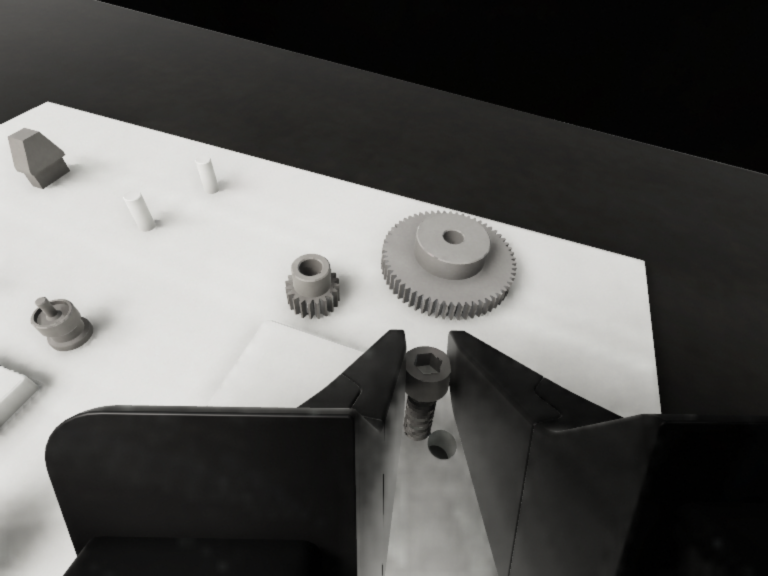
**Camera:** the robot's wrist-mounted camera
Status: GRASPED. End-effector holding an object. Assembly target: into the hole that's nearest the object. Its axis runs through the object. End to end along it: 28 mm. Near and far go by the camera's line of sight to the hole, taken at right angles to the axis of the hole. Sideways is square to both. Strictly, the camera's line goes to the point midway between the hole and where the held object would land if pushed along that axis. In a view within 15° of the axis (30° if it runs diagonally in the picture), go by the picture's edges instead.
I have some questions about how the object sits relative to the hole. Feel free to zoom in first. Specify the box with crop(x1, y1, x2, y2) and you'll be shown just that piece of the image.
crop(330, 360, 470, 500)
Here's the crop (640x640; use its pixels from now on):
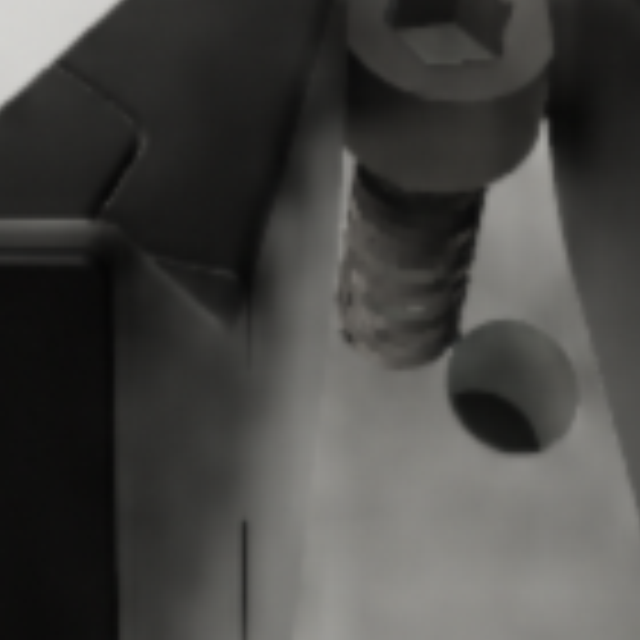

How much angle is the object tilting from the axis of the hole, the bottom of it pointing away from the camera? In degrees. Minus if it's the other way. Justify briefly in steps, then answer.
If it were straight, the object would be seen about 23° from end-on
It's seen about 35° from end-on
Its tail end leans 35 - 23 = 12° further from the camera, so its bottom points nearer to the camera
Answer: -12

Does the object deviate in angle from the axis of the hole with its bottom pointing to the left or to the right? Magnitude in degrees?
Right, 6°

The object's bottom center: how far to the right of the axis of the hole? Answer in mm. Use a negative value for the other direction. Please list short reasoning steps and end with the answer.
Bottom at [396, 314], hole at [513, 384]
Gap along the axis ≈ 9.4 mm
Pushed straight in, it lands at [379, 366]
Its miss has a component of 131.0 px to the left
Scale that way ≈ 14.95 px/mm
Offset = 131.0 / 14.95 = 8.8 mm
Answer: -8.8

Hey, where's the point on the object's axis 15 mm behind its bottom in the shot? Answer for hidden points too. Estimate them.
[421, 165]

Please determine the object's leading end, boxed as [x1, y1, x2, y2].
[334, 261, 459, 369]

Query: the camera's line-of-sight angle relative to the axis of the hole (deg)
23°
